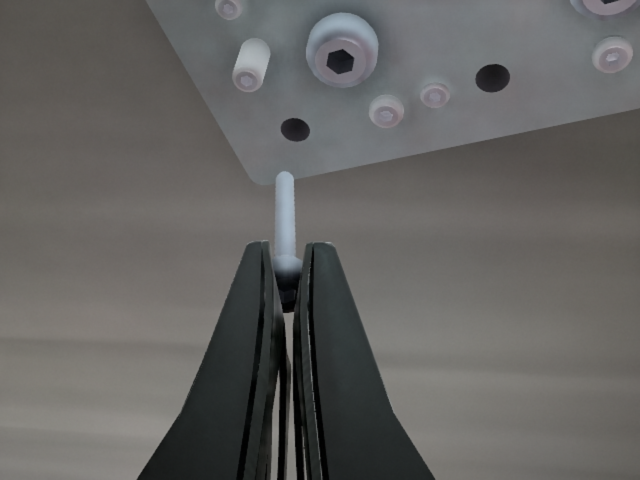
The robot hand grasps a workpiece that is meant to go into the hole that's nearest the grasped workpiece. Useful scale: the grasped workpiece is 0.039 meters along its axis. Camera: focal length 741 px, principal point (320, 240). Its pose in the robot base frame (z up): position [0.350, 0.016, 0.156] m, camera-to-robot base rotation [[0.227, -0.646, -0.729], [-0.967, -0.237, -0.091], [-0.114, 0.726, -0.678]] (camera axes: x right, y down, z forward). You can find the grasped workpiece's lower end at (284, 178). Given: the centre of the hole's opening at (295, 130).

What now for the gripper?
Swing the workpiece's rear end 5 deg to the left and 18 deg away from the viewer, pivoting on its leading end. Shift the workpiece 2.0 mm toward the viewer. Then slide it straight in.
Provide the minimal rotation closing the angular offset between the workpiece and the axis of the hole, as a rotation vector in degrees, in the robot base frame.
[-5, -18, 0]
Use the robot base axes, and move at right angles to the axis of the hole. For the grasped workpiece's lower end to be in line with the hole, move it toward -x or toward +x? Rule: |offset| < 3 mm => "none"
none
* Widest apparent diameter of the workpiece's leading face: 18 px
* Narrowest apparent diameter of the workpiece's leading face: 16 px
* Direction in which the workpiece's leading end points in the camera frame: [-0.04, -0.50, 0.86]
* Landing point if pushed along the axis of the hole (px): (293, 137)
